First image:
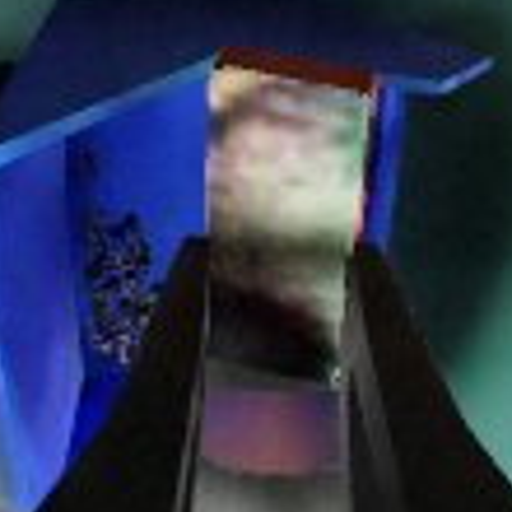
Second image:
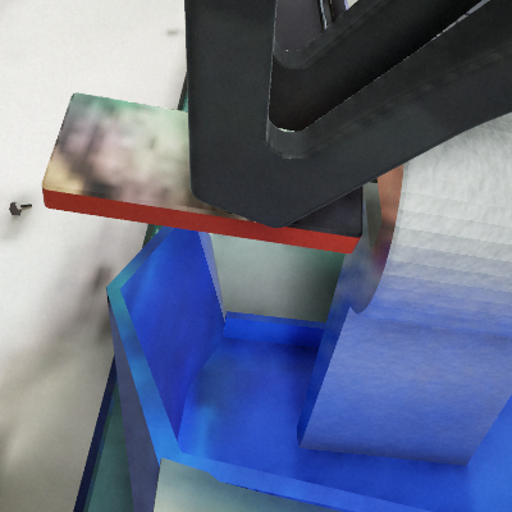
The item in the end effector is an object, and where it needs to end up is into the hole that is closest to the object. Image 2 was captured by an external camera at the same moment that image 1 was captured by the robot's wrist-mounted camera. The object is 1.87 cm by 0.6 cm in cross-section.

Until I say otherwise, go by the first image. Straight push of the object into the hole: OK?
Not yet. Twist the object 18° anticlockwise, as seen from its back end. Then push it straight in.
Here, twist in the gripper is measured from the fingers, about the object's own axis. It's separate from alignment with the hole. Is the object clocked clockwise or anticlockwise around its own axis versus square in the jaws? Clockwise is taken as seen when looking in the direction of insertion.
clockwise
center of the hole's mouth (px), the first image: [272, 372]
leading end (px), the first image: [273, 360]
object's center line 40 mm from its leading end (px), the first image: [290, 120]
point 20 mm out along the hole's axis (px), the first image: [283, 263]
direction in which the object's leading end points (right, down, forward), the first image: [-0.05, 0.87, 0.49]
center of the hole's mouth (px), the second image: [371, 198]
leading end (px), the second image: [358, 197]
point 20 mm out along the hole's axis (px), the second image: [250, 178]
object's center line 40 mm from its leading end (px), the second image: [106, 155]
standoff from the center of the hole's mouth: 2.2 mm
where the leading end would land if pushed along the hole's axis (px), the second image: [371, 199]
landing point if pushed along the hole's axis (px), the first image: [272, 371]
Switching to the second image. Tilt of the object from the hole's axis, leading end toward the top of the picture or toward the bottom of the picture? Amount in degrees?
0°
